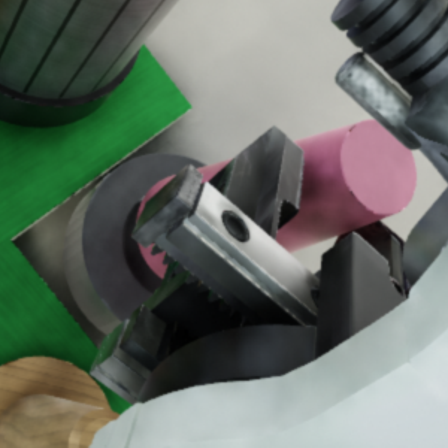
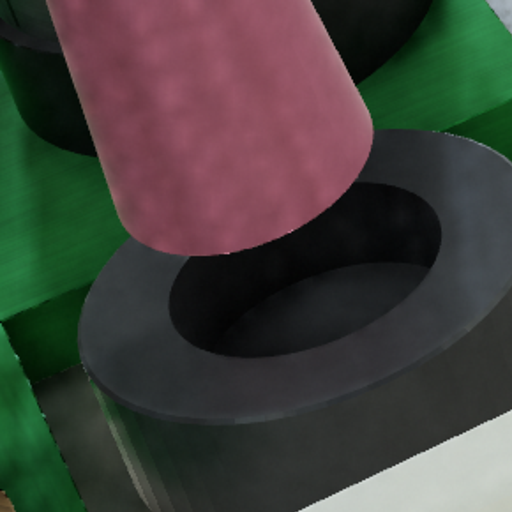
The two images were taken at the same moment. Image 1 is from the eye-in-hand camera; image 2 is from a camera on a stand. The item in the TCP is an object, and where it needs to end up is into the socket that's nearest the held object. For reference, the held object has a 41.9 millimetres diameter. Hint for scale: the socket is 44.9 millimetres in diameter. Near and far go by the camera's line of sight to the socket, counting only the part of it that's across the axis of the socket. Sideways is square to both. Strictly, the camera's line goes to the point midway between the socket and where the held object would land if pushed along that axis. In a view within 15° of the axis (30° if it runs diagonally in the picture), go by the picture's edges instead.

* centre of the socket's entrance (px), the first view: (176, 243)
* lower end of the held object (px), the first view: (189, 230)
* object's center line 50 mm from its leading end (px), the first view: (262, 206)
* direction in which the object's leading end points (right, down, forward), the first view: [-0.49, 0.21, 0.85]
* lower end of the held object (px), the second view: (244, 165)
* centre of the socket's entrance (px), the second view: (304, 267)
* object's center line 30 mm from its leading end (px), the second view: (180, 15)
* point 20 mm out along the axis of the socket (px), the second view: (265, 165)
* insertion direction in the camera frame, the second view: [0.26, 0.78, 0.57]
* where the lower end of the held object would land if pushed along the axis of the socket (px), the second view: (283, 266)
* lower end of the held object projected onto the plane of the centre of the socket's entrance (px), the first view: (167, 242)

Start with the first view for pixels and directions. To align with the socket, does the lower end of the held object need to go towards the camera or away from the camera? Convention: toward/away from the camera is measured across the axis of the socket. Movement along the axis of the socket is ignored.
away

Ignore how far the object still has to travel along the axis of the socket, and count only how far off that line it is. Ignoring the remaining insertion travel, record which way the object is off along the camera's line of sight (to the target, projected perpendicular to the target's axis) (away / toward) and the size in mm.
Toward, 3 mm

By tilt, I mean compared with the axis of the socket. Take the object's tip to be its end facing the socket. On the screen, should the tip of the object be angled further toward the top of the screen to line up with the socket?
No

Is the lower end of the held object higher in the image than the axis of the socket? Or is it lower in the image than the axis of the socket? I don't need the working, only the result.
higher

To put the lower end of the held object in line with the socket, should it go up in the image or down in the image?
down

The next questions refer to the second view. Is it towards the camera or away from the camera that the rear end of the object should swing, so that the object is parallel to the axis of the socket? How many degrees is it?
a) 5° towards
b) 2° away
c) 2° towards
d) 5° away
d

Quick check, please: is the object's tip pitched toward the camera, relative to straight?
No

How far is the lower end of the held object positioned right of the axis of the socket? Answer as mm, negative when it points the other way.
-3

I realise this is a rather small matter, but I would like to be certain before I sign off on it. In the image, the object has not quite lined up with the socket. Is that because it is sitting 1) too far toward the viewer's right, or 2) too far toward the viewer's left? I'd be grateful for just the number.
2
